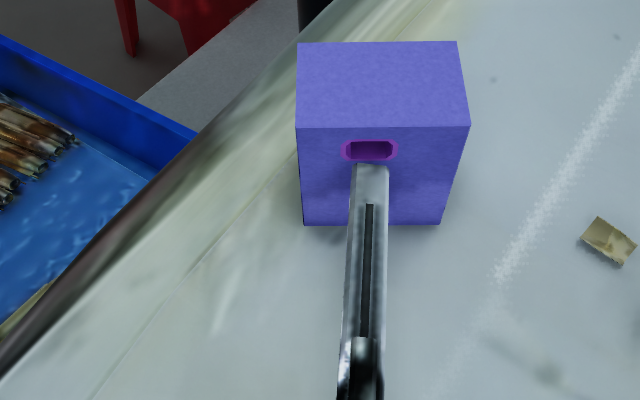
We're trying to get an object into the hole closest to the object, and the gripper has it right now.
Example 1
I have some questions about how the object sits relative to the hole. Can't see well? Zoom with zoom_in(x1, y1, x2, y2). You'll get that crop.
zoom_in(240, 90, 440, 290)
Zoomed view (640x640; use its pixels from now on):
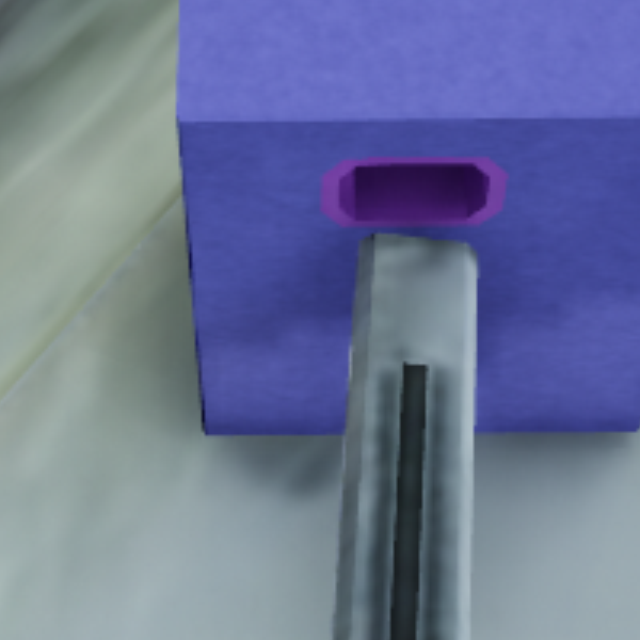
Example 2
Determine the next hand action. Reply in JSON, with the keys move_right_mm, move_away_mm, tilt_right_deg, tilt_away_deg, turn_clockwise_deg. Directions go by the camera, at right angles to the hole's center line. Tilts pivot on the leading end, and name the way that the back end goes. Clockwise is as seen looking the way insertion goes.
{"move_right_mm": 0.0, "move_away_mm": -1.6, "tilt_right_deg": 5, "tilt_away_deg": 4, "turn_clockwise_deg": -5}
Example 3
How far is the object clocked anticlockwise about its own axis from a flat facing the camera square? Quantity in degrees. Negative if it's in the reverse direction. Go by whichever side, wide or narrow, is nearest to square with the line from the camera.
-6
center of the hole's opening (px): [413, 192]
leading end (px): [416, 255]
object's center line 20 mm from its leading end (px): [407, 453]
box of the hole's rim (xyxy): [338, 163, 490, 220]
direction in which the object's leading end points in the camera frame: [0.09, -0.81, 0.58]
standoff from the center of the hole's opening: 5.5 mm
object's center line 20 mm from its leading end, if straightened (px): [428, 462]
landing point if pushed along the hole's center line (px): [413, 203]
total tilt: 6°
